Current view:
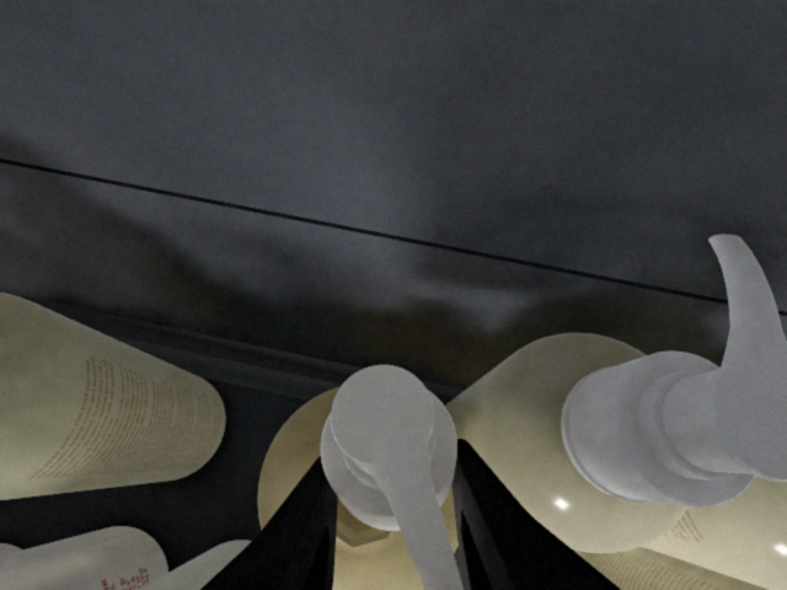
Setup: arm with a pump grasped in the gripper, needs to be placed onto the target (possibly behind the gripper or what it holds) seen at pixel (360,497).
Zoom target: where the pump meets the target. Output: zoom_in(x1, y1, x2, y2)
zoom_in(220, 270, 540, 590)
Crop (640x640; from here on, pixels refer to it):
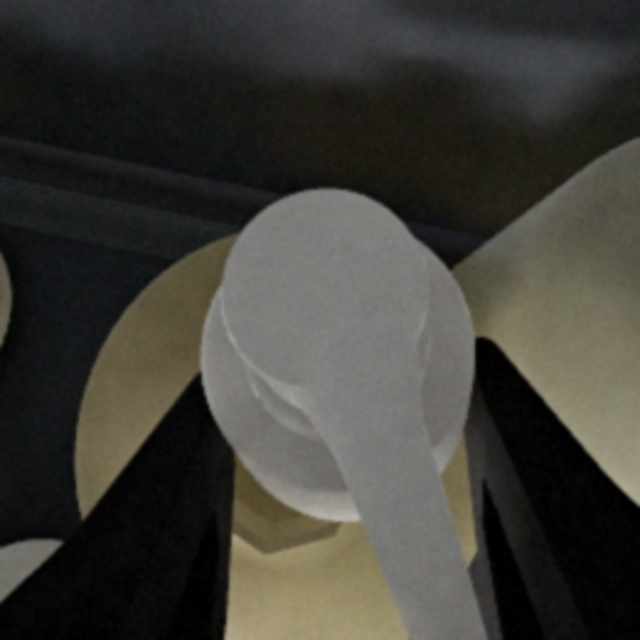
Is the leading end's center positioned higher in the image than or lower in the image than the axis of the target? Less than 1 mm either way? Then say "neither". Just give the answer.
Higher
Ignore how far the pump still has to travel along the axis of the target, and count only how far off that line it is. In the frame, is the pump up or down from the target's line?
It's up from the line in the frame.
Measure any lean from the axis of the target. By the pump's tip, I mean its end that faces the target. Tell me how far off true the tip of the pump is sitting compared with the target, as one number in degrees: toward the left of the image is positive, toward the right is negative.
-5°
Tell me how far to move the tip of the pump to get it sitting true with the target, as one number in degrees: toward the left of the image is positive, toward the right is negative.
5°
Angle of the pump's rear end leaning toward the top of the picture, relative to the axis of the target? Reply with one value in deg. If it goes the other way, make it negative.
13
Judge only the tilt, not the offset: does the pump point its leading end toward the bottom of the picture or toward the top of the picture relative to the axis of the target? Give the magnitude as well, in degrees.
Down, 13°
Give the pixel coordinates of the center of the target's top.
(281, 455)
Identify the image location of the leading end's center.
(346, 387)
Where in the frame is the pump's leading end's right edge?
(467, 384)
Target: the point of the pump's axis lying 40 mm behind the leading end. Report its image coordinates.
(323, 281)
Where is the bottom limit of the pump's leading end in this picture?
(345, 521)
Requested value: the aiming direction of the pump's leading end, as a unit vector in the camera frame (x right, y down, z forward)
[0.05, 0.53, 0.85]
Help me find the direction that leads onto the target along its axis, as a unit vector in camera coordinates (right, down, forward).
[-0.03, 0.33, 0.94]
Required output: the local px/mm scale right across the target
7.4
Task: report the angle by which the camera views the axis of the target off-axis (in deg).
5°
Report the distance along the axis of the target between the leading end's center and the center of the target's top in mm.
Unclear when looking along the axis: about 10 to 24 mm. A side view would help.
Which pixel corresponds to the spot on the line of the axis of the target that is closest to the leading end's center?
(276, 466)
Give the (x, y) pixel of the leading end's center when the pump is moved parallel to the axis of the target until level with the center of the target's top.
(343, 385)
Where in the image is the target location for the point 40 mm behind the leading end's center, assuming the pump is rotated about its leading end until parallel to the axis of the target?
(361, 393)
